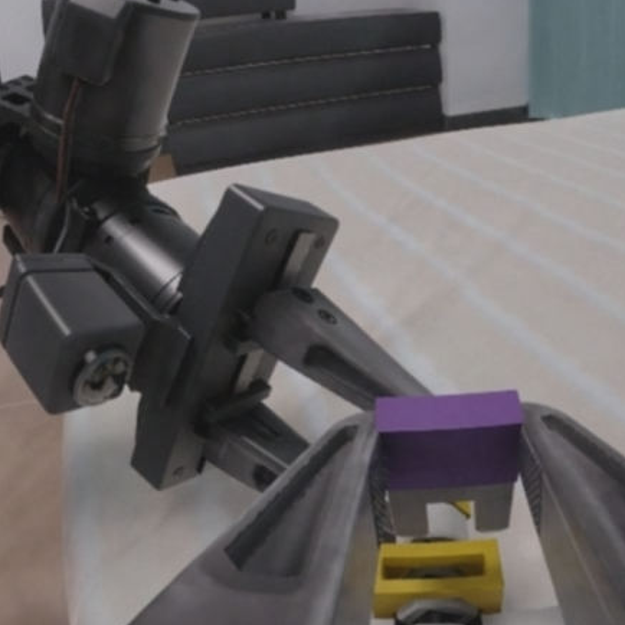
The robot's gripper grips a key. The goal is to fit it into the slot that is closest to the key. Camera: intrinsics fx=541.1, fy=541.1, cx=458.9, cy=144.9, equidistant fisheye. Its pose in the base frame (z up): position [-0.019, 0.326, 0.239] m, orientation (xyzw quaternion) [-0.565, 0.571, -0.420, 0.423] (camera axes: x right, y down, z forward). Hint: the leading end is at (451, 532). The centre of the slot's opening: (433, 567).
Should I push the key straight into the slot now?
No. Swing the key's upper end 4 degrees away from the camera, pivoting on its leading end. Shift the key 4.6 mm left and 0.6 mm away from the camera. Then slide it straight in.
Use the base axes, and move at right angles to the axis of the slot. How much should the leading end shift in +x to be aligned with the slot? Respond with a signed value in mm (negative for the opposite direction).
0.3
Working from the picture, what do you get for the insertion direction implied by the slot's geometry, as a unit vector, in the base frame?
[0.00, 0.00, -1.00]
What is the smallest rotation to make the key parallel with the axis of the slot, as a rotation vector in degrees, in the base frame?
[0, 4, 0]
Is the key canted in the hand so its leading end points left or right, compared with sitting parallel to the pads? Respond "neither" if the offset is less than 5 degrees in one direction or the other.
neither
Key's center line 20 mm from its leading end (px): (450, 484)
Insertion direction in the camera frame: [0.01, 0.96, 0.29]
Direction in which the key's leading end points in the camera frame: [0.00, 0.94, 0.35]
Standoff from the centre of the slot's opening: 17.8 mm
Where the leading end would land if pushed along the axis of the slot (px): (453, 568)
